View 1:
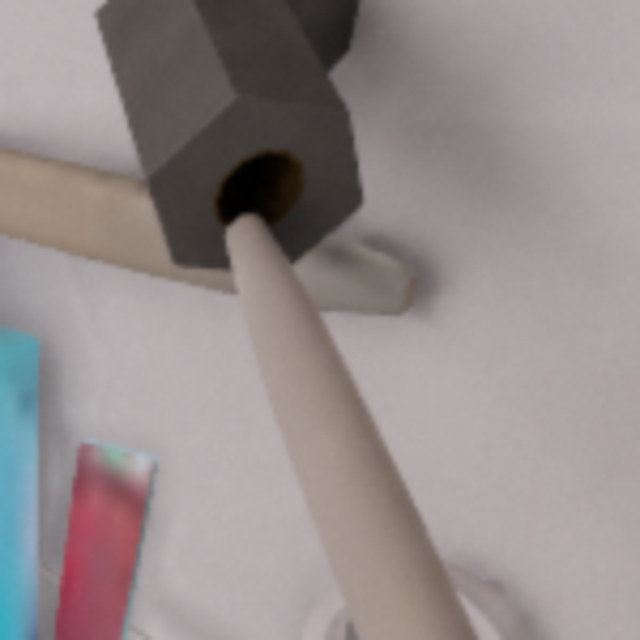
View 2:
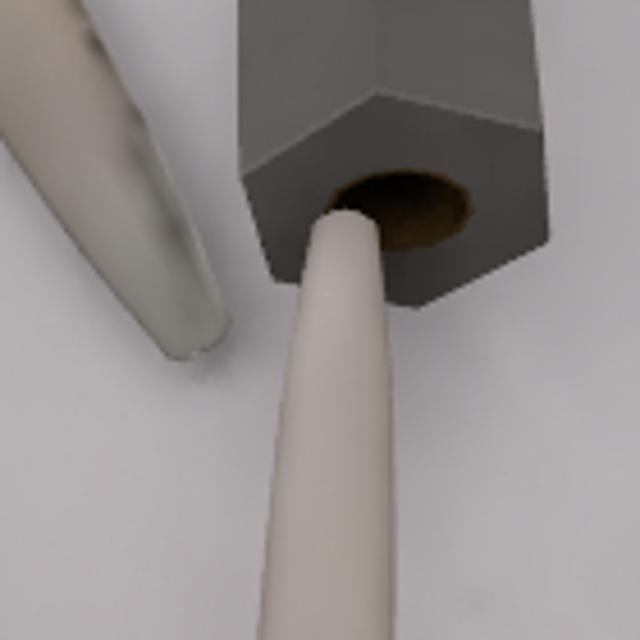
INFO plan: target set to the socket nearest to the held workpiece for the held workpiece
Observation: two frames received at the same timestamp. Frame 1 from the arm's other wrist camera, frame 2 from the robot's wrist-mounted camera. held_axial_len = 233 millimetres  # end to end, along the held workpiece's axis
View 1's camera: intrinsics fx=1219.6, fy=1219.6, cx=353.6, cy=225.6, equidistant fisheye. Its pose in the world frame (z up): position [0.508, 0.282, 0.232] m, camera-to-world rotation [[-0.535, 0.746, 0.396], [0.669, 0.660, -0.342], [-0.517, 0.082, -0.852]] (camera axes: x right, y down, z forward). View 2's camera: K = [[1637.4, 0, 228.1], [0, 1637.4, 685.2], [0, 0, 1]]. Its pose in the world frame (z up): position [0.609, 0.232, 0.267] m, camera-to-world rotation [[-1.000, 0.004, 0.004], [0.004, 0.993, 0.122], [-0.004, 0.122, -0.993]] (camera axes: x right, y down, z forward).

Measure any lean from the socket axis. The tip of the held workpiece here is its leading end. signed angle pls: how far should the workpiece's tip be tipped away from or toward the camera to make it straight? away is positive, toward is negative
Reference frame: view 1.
+6°
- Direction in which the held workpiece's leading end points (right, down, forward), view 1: [-0.34, -0.68, 0.65]
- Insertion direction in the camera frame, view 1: [-0.32, -0.61, 0.73]
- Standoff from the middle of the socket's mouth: 1.2 mm
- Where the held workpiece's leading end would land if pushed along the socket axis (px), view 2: (345, 211)
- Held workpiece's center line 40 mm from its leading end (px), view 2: (331, 536)
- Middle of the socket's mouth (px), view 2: (399, 211)
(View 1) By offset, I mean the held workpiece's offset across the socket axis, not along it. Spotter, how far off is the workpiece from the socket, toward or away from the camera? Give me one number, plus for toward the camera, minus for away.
-4.1 mm
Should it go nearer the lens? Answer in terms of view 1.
Yes
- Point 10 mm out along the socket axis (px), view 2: (403, 281)
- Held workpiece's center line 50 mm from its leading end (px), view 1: (345, 471)
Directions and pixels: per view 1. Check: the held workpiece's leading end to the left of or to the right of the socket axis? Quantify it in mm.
Left, 4.8 mm
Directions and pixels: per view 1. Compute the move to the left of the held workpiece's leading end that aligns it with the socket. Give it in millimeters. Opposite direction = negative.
-4.8
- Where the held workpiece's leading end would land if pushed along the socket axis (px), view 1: (240, 221)
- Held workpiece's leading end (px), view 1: (241, 225)
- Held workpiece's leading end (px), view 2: (345, 219)
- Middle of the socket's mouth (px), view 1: (259, 192)
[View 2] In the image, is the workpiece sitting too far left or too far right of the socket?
Left
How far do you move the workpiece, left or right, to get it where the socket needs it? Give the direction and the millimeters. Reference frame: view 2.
6.2 mm right
